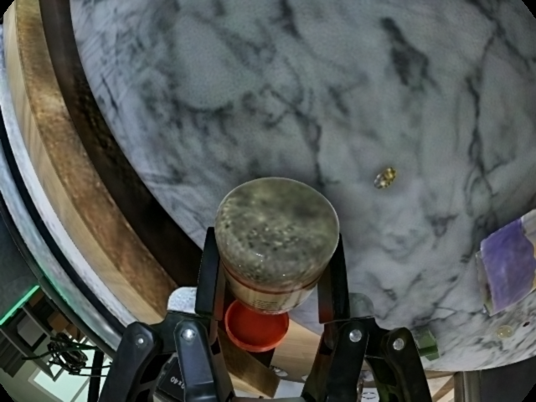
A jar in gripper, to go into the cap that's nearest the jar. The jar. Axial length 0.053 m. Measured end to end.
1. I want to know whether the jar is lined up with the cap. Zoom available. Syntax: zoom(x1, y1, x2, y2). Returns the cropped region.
zoom(180, 102, 480, 402)
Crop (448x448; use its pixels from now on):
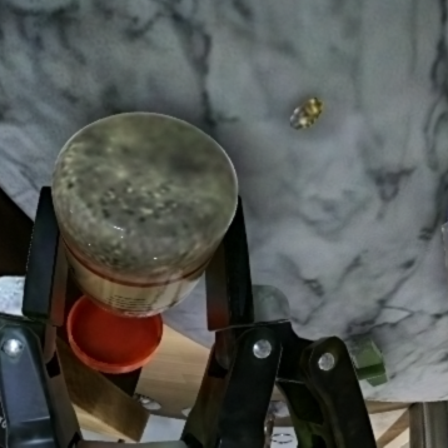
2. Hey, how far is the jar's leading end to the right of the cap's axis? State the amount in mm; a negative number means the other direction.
5
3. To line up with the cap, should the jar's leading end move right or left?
left
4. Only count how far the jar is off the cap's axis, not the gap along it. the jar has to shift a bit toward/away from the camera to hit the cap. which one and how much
toward, 2 mm
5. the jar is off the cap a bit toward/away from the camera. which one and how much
away, 2 mm
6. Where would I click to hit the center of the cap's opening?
(115, 324)
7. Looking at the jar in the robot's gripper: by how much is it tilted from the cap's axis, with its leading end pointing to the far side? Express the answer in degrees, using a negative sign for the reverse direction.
12
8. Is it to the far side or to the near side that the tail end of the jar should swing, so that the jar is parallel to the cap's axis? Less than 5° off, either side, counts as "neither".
far side
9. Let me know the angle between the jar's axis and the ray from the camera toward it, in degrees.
26°
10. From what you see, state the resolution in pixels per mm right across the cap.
2.2
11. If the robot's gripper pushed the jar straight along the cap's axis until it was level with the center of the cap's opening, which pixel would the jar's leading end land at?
(127, 321)
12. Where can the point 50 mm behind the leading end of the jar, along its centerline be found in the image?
(147, 172)
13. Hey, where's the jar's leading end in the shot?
(133, 265)
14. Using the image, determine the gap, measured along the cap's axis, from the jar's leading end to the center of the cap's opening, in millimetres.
44 mm
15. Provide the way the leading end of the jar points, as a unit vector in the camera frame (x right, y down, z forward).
[-0.06, 0.71, 0.70]
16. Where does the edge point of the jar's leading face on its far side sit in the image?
(137, 219)
